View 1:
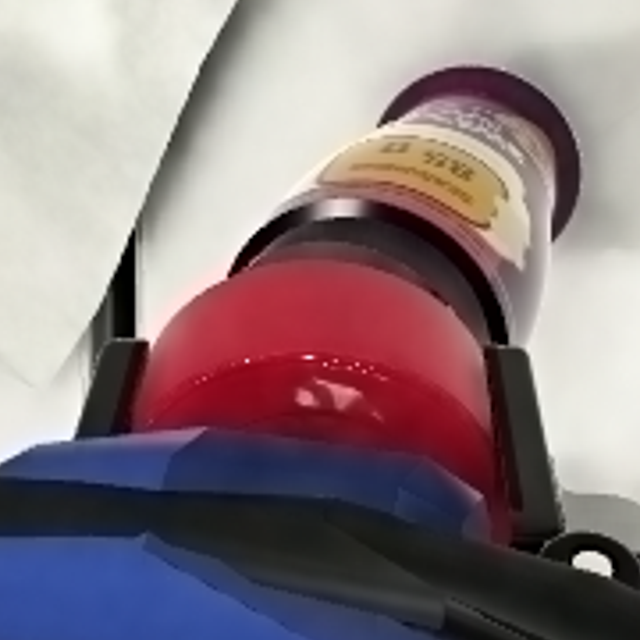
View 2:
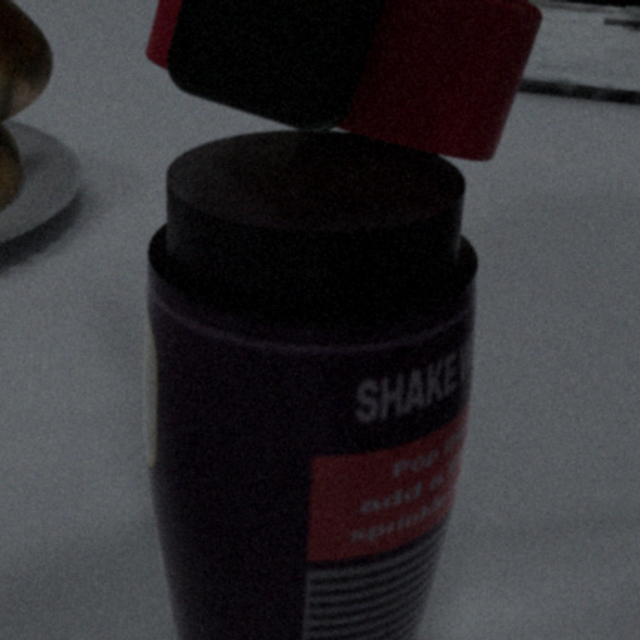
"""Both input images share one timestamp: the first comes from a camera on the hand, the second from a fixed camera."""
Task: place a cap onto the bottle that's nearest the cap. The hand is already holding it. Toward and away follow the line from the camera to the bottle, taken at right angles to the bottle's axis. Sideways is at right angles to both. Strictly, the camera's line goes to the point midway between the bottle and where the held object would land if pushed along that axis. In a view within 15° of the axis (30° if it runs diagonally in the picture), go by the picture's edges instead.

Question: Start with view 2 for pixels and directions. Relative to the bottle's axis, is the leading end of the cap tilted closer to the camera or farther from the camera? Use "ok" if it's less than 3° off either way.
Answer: Closer
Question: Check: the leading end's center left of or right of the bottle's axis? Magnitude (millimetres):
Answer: Right, 0.1 mm
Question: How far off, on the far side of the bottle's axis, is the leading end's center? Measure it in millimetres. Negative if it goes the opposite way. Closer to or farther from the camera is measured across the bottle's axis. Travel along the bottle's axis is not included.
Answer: 0.0
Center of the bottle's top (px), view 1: (338, 373)
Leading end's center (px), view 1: (318, 405)
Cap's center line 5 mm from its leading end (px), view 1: (316, 428)
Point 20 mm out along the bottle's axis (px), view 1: (295, 439)
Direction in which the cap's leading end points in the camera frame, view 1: [-0.01, -0.51, 0.86]
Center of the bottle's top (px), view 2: (314, 175)
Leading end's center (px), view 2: (318, 106)
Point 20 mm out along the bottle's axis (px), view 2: (320, 33)
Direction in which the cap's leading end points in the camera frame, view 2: [-0.27, 0.92, 0.27]
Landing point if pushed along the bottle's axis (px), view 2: (315, 175)
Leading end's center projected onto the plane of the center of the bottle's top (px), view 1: (338, 374)
